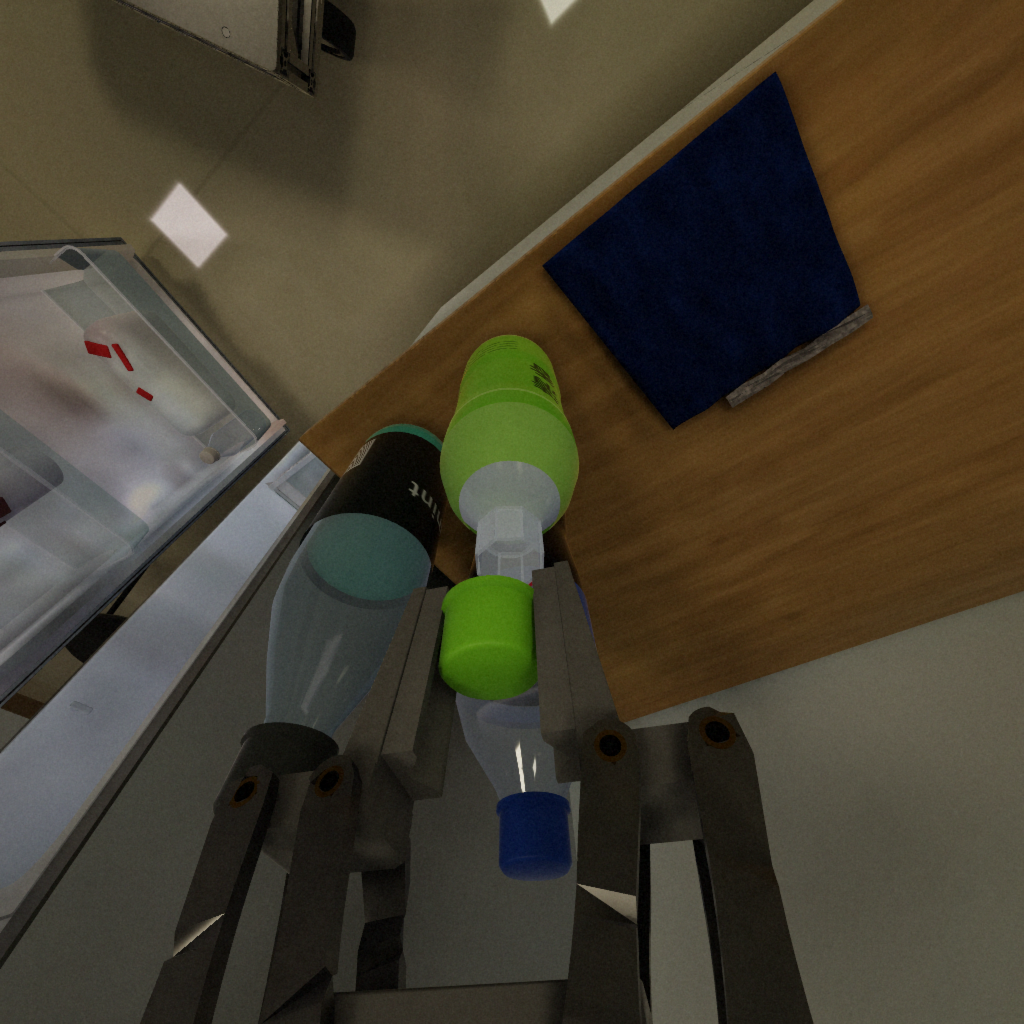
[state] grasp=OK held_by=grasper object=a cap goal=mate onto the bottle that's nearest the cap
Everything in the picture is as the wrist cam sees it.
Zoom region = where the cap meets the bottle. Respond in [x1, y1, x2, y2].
[370, 480, 620, 730]
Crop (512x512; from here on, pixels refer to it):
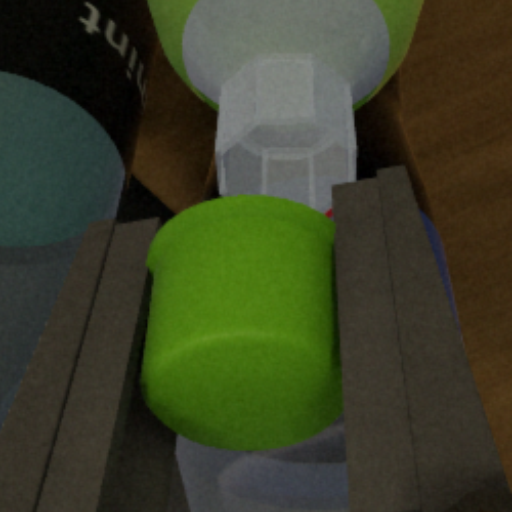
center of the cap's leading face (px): [251, 267]
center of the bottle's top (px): [286, 172]
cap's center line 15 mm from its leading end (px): [249, 350]
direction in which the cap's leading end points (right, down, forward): [-0.02, -0.60, 0.80]
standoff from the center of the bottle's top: 22.0 mm
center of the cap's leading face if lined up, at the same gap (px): [287, 266]
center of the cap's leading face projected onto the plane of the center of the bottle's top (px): [254, 172]

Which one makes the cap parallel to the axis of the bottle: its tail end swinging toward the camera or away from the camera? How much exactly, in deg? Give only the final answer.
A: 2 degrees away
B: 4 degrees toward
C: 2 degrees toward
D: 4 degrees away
C

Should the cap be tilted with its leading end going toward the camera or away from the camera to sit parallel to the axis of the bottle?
away
